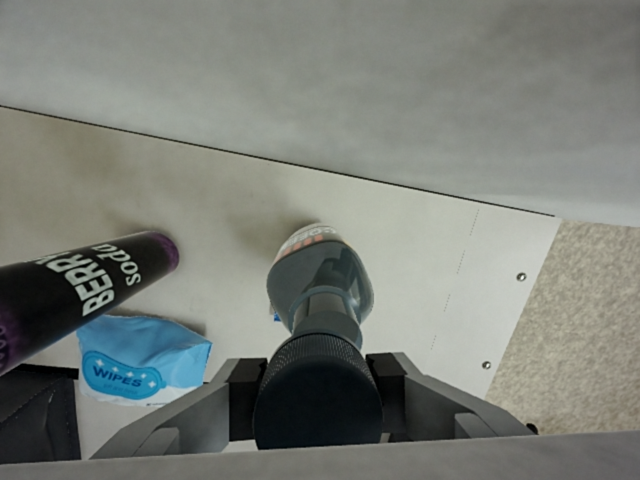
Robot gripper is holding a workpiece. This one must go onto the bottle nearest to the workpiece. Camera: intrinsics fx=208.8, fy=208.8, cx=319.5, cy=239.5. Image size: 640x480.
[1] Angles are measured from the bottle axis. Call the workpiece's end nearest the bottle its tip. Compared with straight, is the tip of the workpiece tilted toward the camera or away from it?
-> The tip is tilted 14° away from the camera.
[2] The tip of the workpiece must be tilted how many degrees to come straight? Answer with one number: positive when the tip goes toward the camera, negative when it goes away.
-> +14°
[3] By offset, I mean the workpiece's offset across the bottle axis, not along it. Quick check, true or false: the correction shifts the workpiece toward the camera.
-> True
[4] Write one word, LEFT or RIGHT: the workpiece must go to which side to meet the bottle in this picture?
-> RIGHT
